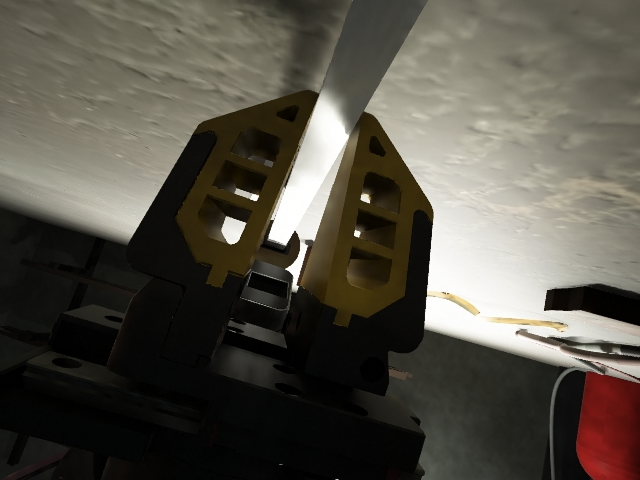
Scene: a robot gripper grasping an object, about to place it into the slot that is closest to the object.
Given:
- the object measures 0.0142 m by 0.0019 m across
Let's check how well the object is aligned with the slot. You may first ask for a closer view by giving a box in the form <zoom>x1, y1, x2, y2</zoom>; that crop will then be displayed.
<zoom>230, 200, 330, 300</zoom>
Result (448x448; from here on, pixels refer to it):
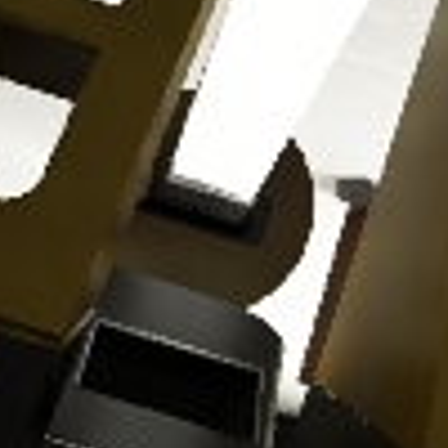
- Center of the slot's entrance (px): (199, 202)
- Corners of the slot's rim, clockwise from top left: (150, 164), (261, 199), (249, 240), (137, 205)
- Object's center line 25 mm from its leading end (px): (226, 149)
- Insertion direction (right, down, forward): [-0.18, 0.14, 0.97]
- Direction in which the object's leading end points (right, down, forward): [-0.21, 0.23, 0.95]
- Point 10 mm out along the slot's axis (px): (203, 195)
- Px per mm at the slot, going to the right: 6.0
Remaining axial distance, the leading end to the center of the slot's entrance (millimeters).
Hard to tell when looking along the axis: probably 2 to 32 mm. A look from the side would help.
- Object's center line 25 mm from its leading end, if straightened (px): (220, 165)
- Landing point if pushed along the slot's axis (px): (205, 194)
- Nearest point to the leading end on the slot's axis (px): (203, 196)
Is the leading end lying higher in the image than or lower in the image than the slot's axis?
Higher
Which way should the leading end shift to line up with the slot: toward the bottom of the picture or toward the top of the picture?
Down
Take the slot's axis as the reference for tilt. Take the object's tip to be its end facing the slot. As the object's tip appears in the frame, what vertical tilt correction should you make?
Tip tilted up
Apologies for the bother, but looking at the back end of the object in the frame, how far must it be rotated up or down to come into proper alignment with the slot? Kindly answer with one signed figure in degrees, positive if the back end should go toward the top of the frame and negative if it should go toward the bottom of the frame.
-5.7°
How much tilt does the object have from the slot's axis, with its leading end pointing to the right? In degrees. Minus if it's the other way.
-2.2
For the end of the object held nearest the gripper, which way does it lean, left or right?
right
